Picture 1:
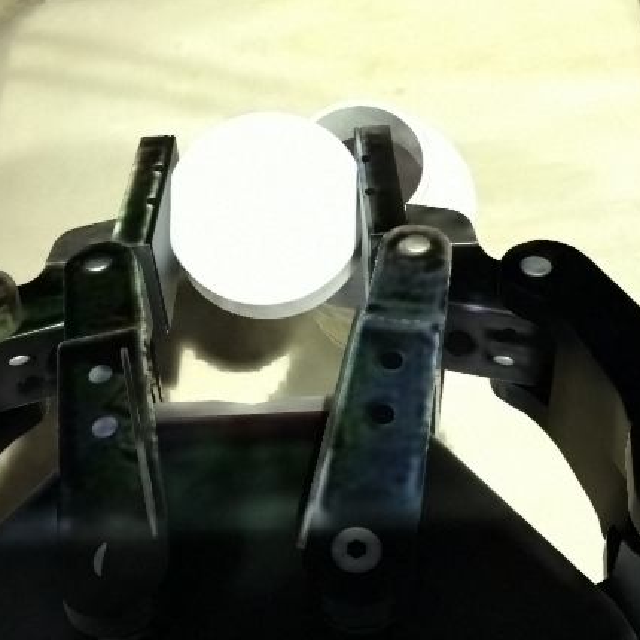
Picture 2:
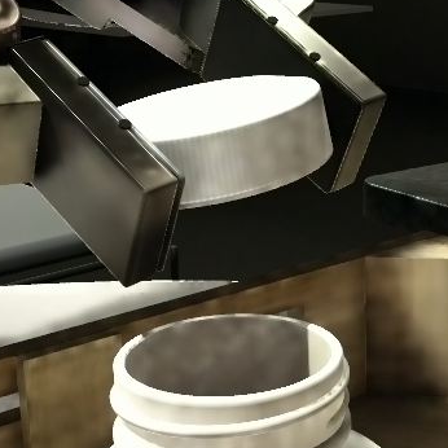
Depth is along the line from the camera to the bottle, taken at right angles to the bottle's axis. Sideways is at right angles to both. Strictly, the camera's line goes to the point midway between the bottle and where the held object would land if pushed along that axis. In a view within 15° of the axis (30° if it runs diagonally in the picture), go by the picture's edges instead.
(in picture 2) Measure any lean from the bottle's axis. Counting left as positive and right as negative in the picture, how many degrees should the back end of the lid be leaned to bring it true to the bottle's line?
-9°
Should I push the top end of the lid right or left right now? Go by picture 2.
Right
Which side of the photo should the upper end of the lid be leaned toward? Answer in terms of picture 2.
The right.
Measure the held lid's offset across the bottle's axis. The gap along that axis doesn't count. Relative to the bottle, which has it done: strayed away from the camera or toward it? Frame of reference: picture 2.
away
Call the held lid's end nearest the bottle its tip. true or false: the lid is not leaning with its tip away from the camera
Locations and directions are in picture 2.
false
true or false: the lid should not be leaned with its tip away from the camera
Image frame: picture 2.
true
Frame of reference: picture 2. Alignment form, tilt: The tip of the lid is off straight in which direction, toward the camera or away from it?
The tip is off straight by 2° away from the camera.
